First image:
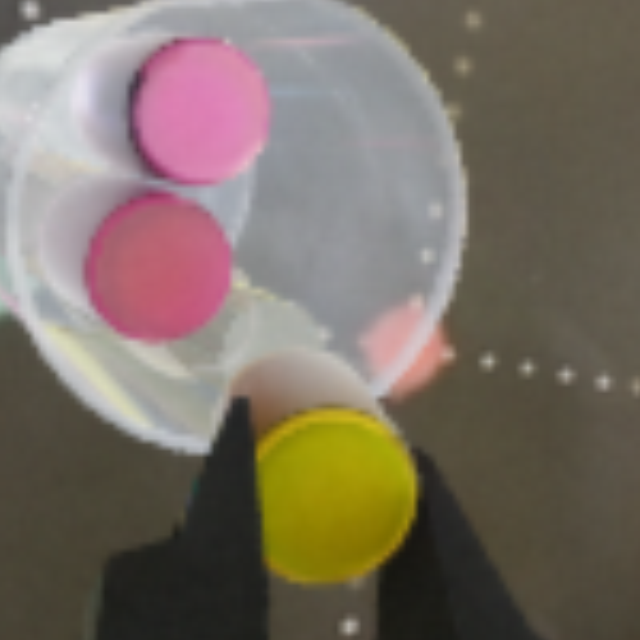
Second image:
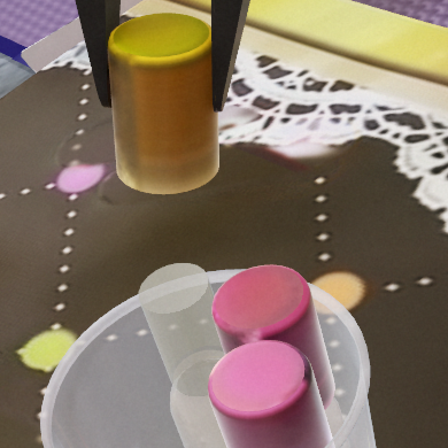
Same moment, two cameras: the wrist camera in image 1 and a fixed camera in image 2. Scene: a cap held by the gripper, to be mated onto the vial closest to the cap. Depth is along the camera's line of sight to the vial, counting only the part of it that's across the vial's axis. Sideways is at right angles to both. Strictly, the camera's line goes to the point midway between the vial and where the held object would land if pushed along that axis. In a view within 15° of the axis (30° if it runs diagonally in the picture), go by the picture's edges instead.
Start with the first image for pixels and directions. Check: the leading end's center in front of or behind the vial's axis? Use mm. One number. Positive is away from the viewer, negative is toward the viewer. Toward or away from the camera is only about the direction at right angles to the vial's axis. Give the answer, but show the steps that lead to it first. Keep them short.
The first image: leading end at (294, 428), vial at (272, 355)
The second image: leading end at (167, 166), vial at (173, 287)
Let g be the gap along the axis, d the offset away from the first image's camera, and s the offset downward in the first image
s ≈ 5.9 mm
In the first image it looks 5.3 mm out along the axis: 0.39 g + 0.92 d - 0.03 s = 5.3
In the second image it looks 19.0 mm out along the axis: 0.76 g + 0.34 d + 0.55 s = 19.0
Solving: g = 22.3 mm, d = -3.5 mm
So: -3.5
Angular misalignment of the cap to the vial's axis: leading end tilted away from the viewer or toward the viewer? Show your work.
Leading end at (294, 428)
20 mm back along its center line: (323, 487)
If it were straight, that would be at (372, 472)
The difference has a component of 33.5 px toward the viewer
At about 9.73 px/mm, that's 33.5 / 9.73 = 3.4 mm
Its rear end leans asin(3.4 / 20) = 10° that way, so its leading end points away from the viewer
So: Away
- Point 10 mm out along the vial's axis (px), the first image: (304, 370)
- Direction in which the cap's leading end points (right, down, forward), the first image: [-0.25, -0.14, 0.96]
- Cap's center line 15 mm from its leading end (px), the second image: (163, 84)
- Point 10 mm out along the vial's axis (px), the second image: (157, 244)
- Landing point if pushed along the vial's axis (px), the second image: (201, 264)
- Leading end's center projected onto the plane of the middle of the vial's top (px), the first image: (224, 388)
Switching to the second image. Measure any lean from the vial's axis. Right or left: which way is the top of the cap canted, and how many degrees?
Right, 13 degrees
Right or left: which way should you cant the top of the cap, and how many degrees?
Left, 13 degrees
